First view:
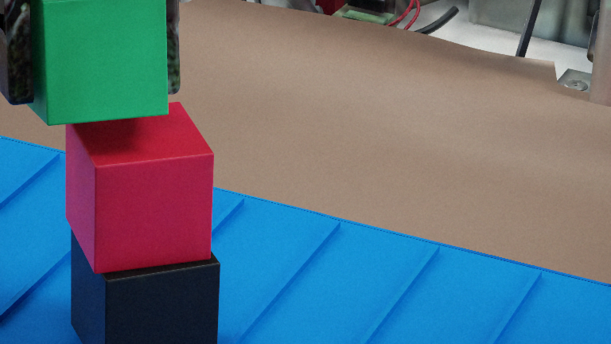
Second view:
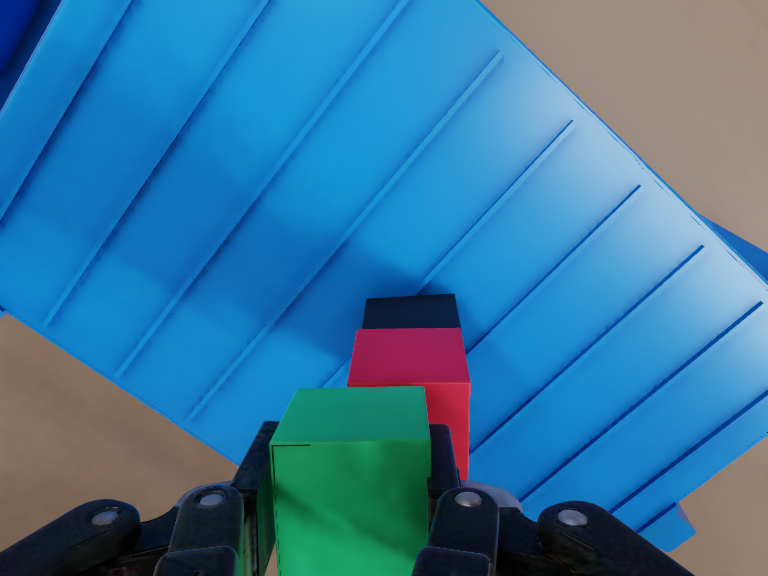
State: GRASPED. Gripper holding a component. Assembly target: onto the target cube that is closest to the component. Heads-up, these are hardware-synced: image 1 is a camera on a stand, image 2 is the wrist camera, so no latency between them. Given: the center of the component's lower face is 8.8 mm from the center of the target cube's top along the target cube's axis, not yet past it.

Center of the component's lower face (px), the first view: (92, 106)
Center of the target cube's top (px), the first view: (138, 132)
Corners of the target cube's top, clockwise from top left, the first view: (64, 112), (180, 100), (215, 153), (95, 166)
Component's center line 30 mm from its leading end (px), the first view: (89, 4)
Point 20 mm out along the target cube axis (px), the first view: (140, 70)
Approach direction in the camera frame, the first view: [-0.05, 0.89, 0.46]
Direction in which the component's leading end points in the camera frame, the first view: [0.01, 0.96, 0.27]
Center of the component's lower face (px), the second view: (362, 446)
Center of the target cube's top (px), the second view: (409, 434)
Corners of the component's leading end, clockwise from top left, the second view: (296, 387), (424, 385), (426, 503), (303, 505)
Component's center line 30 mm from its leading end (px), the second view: (354, 503)
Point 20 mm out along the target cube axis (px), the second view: (409, 480)
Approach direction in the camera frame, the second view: [0.04, -0.38, 0.93]
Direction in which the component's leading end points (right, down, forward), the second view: [0.03, -0.17, 0.99]
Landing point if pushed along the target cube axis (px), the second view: (364, 427)
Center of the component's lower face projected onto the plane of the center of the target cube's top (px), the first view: (92, 133)
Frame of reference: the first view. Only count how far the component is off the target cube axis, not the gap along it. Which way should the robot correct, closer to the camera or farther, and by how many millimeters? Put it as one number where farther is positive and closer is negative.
+1 mm
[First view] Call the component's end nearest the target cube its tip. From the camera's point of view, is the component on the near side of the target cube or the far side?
The near side.
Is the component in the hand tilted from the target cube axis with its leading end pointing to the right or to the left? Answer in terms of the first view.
Right
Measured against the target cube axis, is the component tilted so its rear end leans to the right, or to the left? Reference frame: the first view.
Left
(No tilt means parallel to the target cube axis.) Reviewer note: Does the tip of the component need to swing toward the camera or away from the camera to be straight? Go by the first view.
The tip needs to swing 12° away from the camera.
